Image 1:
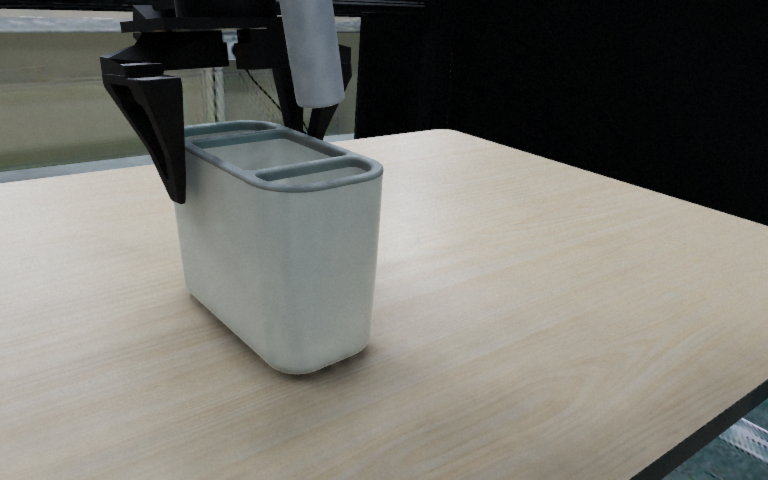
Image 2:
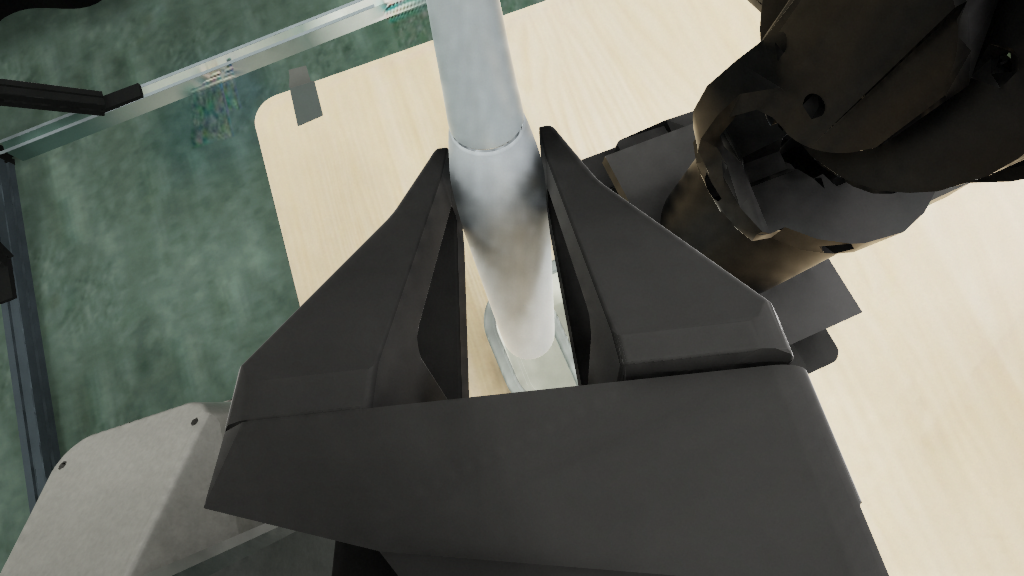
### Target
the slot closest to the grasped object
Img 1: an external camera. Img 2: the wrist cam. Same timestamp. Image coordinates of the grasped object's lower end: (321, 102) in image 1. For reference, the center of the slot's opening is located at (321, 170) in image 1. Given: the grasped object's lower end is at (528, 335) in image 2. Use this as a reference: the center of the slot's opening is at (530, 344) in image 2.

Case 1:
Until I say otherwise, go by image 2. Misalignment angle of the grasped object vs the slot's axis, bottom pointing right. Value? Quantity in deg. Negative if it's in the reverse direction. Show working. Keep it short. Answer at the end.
Bottom at (528, 335)
50 mm back along its center line: (521, 296)
If it were straight, that would be at (524, 317)
The difference has a component of 3.2 px left
At about 2.65 px/mm, that's 3.2 / 2.65 = 1.2 mm
Its top leans asin(1.2 / 50) = 1° that way, so its bottom points right
So: +1
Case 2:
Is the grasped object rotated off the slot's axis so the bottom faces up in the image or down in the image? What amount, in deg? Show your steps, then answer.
Bottom at (528, 335)
50 mm back along its center line: (521, 296)
If it were straight, that would be at (524, 317)
The difference has a component of 21.2 px up in the image
At about 2.6 px/mm, that's 21.2 / 2.6 = 8.2 mm
Its top leans asin(8.2 / 50) = 9° that way, so its bottom points down in the image
So: 9 degrees down
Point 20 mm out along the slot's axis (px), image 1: (321, 133)
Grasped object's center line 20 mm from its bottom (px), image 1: (315, 61)
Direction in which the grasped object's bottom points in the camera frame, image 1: [0.10, 0.89, 0.45]
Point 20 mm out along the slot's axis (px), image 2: (529, 340)
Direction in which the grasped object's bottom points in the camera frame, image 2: [0.09, 0.38, 0.92]
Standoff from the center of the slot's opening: 35.6 mm
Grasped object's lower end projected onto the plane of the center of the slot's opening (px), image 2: (530, 344)
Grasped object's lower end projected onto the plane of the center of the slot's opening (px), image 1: (320, 170)
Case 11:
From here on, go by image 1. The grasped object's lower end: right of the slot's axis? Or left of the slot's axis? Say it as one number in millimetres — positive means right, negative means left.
-0.5
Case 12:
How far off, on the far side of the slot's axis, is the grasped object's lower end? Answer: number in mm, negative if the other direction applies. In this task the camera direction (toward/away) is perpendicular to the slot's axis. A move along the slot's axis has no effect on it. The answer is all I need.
-0.1
